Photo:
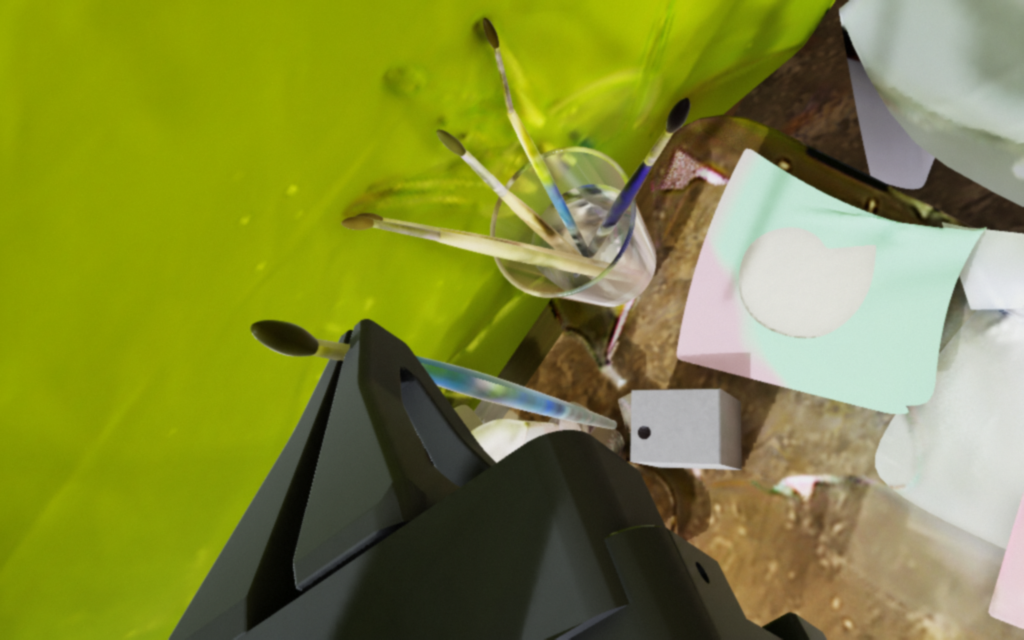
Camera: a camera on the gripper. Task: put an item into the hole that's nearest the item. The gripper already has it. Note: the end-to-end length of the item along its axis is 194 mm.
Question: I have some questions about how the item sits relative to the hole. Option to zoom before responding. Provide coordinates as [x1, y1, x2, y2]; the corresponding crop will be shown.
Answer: [550, 370, 680, 500]
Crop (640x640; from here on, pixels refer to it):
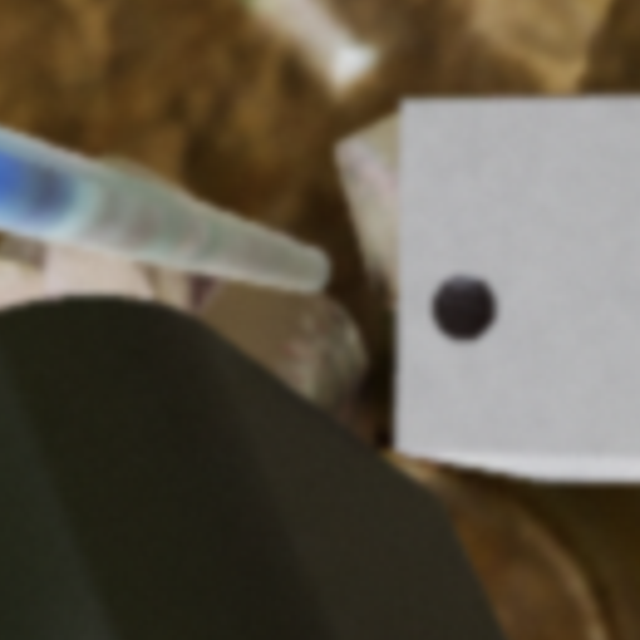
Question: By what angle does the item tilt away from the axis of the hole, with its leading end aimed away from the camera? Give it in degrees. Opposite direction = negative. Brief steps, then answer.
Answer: If it were straight, the item would be seen about 21° from end-on
It's seen about 20° from end-on
Its rear end leans 21 - 20 = 1° towards the camera, so its leading end points away from the camera
Answer: 1
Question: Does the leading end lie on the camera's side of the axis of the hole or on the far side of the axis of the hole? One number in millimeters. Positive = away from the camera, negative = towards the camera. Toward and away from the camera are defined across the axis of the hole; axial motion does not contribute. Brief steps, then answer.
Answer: Leading end at (309, 270), hole at (464, 307)
Gap along the axis ≈ 49.6 mm
Pushed straight in, it lands at (494, 325)
Its miss has a component of 34.3 px towards the camera
Scale that way ≈ 10.5 px/mm
Offset = 34.3 / 10.5 = 3.3 mm
Answer: -3.3
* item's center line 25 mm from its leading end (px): (201, 240)
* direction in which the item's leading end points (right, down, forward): [0.44, 0.21, 0.87]
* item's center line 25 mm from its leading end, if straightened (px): (195, 236)
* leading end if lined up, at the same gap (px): (276, 250)
